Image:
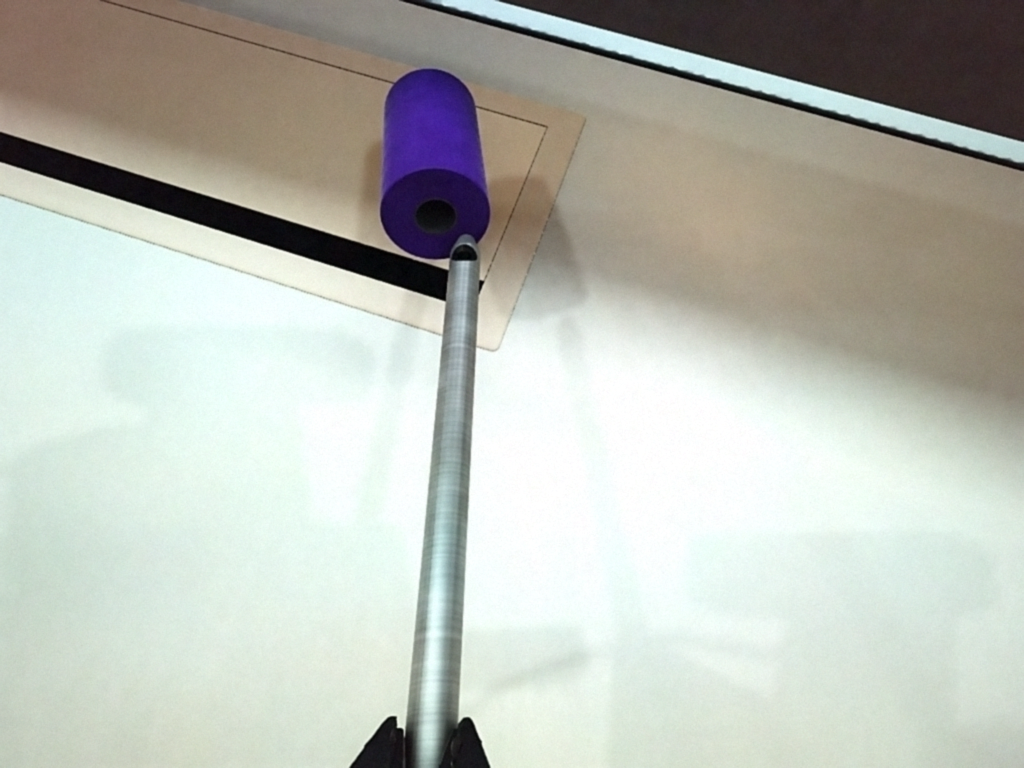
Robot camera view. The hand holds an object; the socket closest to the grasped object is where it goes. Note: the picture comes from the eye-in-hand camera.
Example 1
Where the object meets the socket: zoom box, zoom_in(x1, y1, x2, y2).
zoom_in(390, 150, 540, 300)
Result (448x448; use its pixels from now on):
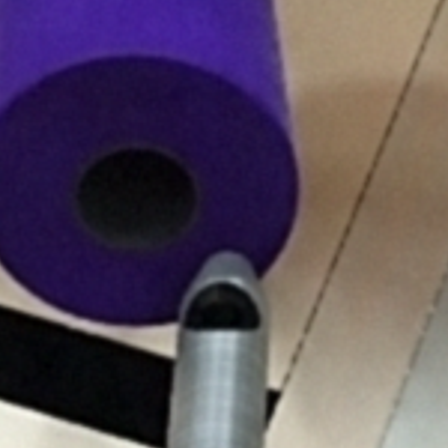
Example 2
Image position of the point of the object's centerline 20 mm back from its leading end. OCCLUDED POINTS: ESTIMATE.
(217, 420)
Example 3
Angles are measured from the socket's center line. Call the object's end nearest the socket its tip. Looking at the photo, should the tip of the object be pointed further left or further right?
It should be pointed further left.
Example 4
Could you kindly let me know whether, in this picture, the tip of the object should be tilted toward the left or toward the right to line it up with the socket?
The tip should be tilted toward the left.
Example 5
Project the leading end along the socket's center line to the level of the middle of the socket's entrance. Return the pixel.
(224, 234)
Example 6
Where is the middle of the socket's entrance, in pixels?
(137, 199)
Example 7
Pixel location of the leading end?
(228, 270)
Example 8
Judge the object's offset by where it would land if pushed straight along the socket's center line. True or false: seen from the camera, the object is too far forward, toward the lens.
False
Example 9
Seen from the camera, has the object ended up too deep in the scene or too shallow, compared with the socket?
Too deep
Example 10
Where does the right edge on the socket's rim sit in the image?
(196, 196)
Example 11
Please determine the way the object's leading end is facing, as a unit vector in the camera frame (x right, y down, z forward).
[0.00, -0.76, 0.65]
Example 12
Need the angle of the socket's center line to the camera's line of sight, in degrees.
35°
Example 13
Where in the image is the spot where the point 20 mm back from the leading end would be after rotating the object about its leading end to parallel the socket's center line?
(242, 418)
